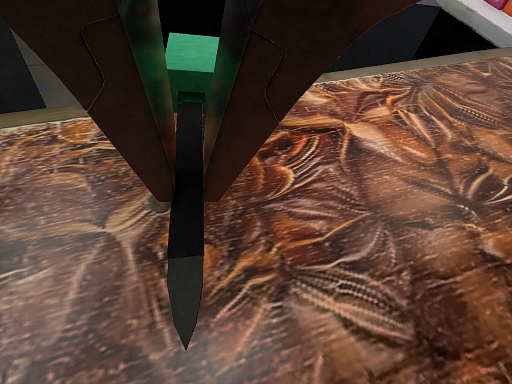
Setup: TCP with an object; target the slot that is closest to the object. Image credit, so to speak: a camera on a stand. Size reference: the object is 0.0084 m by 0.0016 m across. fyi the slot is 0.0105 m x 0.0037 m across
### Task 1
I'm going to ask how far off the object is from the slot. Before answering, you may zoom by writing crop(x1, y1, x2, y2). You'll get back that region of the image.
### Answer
crop(140, 80, 240, 180)
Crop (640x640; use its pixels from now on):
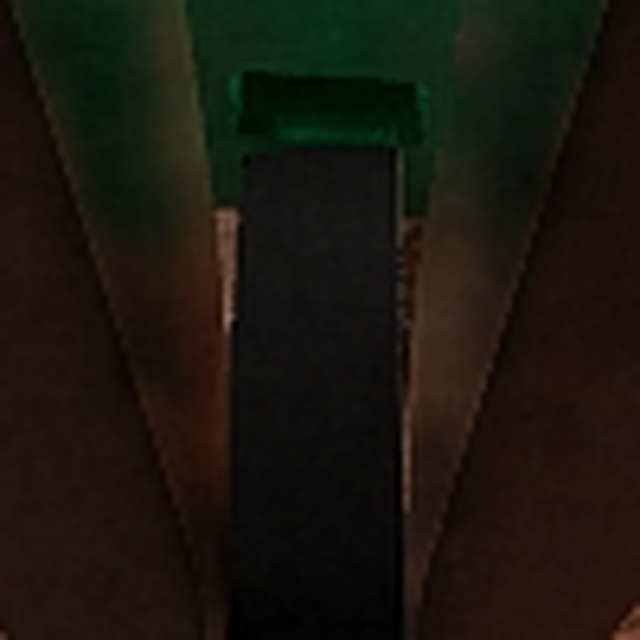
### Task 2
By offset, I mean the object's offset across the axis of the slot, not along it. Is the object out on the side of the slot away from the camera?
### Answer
Yes
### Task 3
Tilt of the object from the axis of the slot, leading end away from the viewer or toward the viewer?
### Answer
Toward
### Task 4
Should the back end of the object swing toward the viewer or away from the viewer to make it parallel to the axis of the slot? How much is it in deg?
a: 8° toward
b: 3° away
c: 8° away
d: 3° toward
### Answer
a
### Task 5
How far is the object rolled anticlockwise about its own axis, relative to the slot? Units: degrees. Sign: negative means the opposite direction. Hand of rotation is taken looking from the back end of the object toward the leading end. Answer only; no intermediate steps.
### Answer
+9
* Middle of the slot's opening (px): (330, 109)
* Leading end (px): (322, 157)
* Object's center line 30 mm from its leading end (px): (310, 546)
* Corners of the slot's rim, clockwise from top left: (228, 70), (430, 82), (428, 146), (231, 135)
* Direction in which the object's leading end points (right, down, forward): [-0.11, -0.76, 0.64]
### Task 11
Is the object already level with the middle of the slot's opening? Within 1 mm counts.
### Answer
Yes
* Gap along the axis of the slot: 1 mm
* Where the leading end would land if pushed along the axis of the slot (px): (322, 152)
